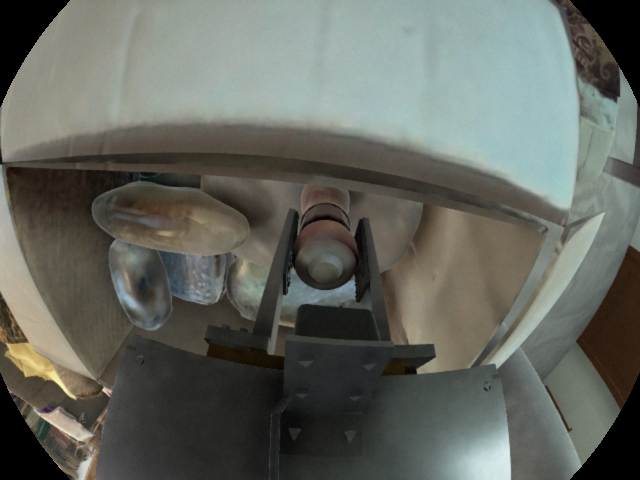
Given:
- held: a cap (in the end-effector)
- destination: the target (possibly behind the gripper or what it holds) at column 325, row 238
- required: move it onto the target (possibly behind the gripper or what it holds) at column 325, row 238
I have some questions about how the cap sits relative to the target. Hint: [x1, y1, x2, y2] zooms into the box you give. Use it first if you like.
[290, 190, 390, 290]
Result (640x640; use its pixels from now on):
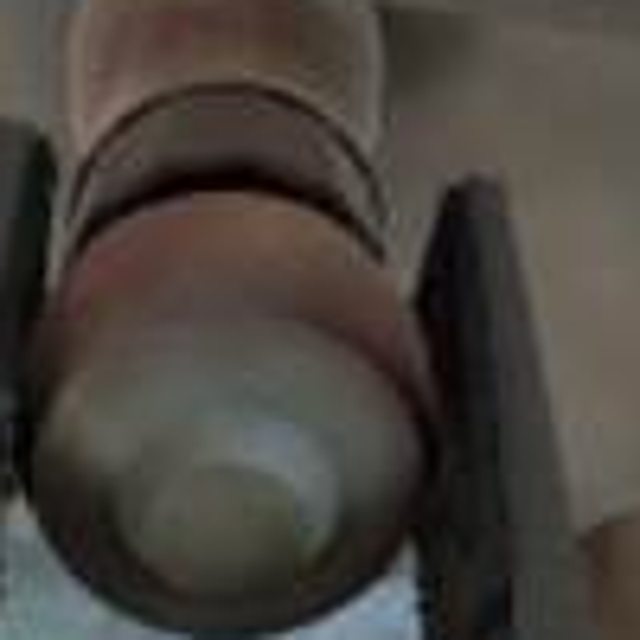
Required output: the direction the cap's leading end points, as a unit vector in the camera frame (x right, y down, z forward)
[0.01, -0.46, 0.89]
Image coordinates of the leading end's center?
(225, 364)
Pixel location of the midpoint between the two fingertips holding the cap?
(238, 234)
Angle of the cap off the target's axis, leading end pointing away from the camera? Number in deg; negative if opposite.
-1
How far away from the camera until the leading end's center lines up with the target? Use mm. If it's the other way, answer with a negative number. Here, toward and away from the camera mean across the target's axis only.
-5
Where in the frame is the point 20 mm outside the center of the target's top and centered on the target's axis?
(223, 404)
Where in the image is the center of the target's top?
(224, 309)
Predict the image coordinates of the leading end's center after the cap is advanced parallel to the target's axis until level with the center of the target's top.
(225, 354)
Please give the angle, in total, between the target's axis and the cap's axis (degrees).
1°
